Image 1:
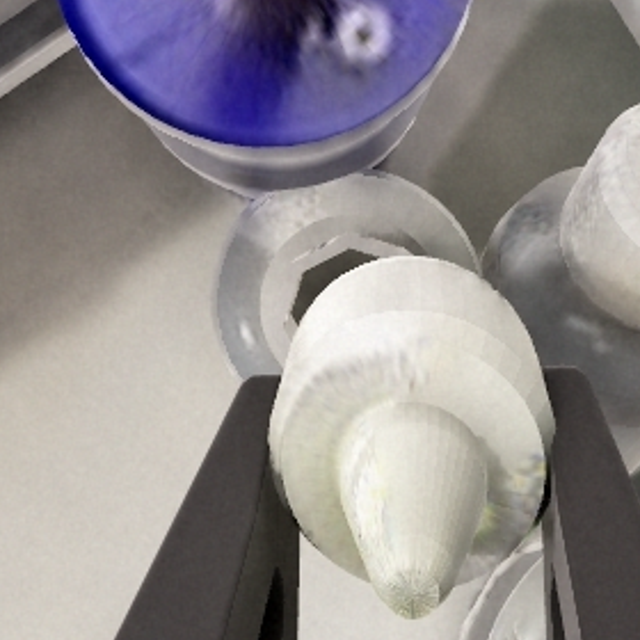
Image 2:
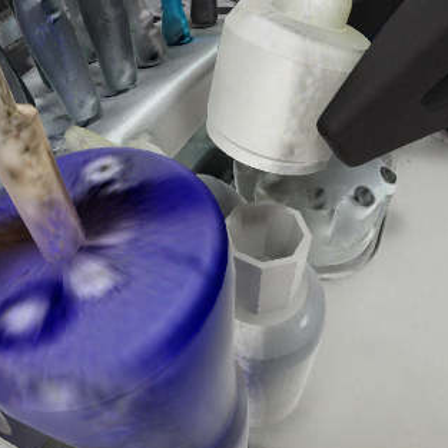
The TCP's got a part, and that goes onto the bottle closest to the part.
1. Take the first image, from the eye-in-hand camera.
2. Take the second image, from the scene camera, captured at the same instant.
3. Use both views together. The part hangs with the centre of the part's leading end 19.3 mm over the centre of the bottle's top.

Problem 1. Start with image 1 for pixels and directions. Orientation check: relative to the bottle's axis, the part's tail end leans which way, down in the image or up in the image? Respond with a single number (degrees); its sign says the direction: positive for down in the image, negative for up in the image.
12
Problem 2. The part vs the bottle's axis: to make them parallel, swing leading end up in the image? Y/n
No
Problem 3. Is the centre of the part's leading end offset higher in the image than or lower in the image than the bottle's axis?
Lower
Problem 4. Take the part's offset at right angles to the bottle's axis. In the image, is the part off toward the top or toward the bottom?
Bottom
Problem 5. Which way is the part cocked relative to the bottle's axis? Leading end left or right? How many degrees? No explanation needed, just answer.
Right, 4°
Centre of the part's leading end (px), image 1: [412, 375]
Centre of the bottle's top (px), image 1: [355, 320]
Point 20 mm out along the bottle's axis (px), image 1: [356, 340]
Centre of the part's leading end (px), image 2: [270, 133]
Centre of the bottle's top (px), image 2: [266, 231]
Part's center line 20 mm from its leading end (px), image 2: [306, 29]
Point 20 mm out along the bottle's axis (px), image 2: [273, 152]
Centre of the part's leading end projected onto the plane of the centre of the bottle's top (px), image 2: [264, 209]
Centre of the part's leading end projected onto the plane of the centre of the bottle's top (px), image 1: [403, 351]
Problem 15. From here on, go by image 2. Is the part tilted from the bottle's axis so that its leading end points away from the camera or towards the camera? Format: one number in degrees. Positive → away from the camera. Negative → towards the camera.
-5
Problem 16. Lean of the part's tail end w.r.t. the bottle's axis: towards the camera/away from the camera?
Away
